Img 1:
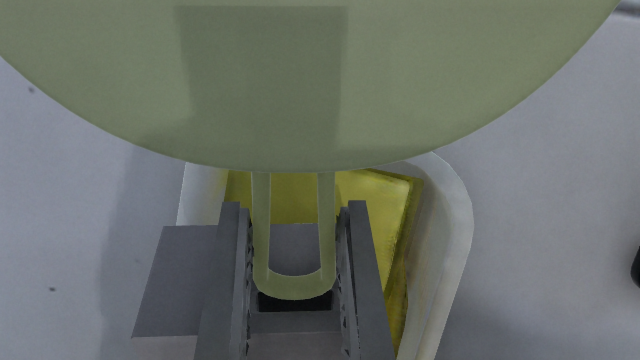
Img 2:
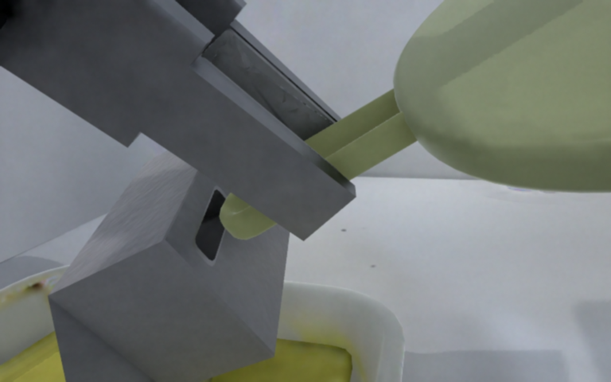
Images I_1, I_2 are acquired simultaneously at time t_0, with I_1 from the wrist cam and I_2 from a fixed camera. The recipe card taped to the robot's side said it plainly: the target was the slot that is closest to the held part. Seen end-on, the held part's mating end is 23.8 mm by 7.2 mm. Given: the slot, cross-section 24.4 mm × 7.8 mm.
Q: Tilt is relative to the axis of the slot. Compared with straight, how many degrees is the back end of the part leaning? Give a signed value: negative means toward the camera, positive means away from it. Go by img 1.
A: -5°
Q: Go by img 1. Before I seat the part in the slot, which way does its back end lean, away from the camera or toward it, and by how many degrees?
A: Toward the camera, by 5 degrees.
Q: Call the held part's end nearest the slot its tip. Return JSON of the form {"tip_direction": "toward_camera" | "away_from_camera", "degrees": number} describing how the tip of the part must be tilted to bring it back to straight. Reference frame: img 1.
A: {"tip_direction": "toward_camera", "degrees": 5}
